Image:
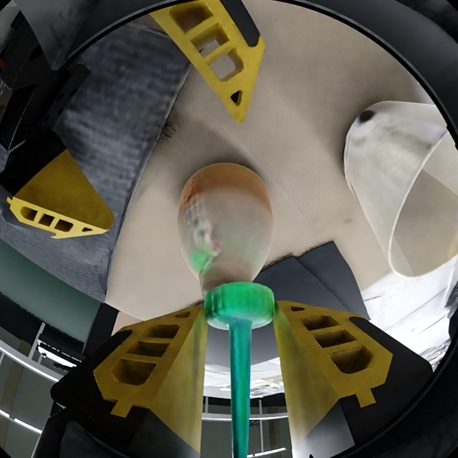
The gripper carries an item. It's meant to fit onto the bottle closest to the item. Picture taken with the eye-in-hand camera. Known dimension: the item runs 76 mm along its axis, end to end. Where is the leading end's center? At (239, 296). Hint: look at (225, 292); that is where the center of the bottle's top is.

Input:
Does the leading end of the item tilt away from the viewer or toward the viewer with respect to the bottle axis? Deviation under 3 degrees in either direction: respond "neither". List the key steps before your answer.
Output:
If it were straight, the item would be seen about 56° from end-on
It's seen about 66° from end-on
Its tail end leans 66 - 56 = 10° away from the viewer, so its leading end points toward the viewer
=> Toward

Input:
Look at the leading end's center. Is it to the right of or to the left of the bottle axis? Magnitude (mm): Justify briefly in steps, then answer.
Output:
Leading end at (239, 296), bottle at (225, 292)
Gap along the axis ≈ 4.2 mm
Pushed straight on, it lands at (238, 289)
Its miss has a component of 12.9 px to the right
Scale that way ≈ 2.06 px/mm
Offset = 12.9 / 2.06 = 6.3 mm
=> Right, 6.3 mm

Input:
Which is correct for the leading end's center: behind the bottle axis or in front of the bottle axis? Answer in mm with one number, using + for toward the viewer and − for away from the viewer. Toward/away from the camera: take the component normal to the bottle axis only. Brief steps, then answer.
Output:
Leading end at (239, 296), bottle at (225, 292)
Gap along the axis ≈ 4.2 mm
Pushed straight on, it lands at (238, 289)
Its miss has a component of 2.9 px toward the viewer
Scale that way ≈ 1.18 px/mm
Offset = 2.9 / 1.18 = 2.5 mm
=> 2.5
